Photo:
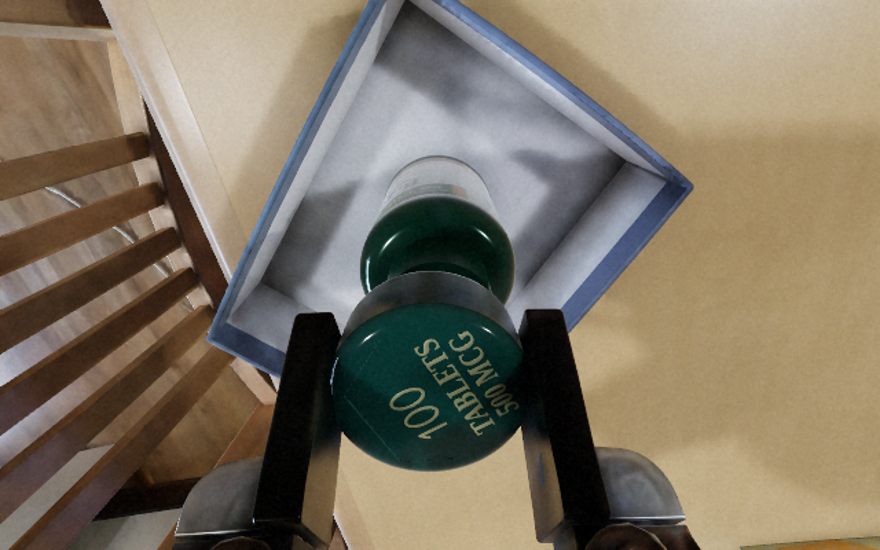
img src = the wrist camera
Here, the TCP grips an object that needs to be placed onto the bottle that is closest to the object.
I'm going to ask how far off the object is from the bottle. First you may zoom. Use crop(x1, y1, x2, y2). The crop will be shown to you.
crop(250, 180, 540, 470)
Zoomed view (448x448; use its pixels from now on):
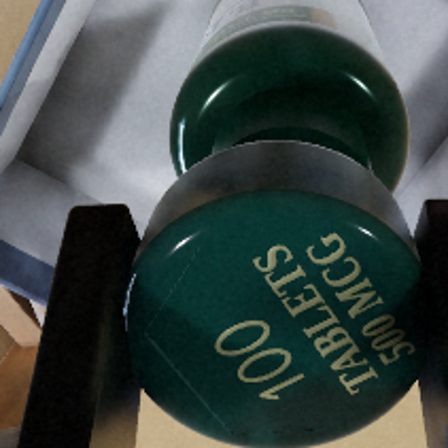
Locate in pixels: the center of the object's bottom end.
[277, 261]
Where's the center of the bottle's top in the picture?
[289, 207]
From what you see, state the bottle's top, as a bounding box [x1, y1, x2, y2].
[201, 127, 378, 281]
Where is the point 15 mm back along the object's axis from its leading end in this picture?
[277, 325]
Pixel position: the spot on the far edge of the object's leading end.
[277, 367]
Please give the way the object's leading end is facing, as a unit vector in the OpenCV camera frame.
[-0.02, -0.39, 0.92]
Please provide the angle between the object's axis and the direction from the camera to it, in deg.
33°
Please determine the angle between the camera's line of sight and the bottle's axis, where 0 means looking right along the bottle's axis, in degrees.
30°
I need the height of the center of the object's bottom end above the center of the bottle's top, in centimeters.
1.9 cm
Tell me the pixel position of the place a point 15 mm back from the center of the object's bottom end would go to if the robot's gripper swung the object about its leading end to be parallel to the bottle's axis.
[276, 328]
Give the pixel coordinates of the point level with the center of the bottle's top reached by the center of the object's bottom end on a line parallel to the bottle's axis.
[279, 198]
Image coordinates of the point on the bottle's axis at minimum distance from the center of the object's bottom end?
[290, 271]
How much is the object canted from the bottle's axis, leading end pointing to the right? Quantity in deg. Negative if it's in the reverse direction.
-1
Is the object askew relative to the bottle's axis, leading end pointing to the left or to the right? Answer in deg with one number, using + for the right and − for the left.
-1
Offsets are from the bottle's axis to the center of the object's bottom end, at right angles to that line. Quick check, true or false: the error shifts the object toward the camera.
True
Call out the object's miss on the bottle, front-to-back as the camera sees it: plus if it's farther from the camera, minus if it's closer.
-2 mm
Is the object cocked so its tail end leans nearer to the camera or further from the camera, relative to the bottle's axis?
nearer
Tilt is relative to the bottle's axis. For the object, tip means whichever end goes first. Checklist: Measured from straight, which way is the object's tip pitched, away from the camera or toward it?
The tip is pitched 2° away from the camera.
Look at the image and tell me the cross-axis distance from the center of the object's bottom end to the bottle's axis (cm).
0.3 cm
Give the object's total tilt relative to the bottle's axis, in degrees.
2°
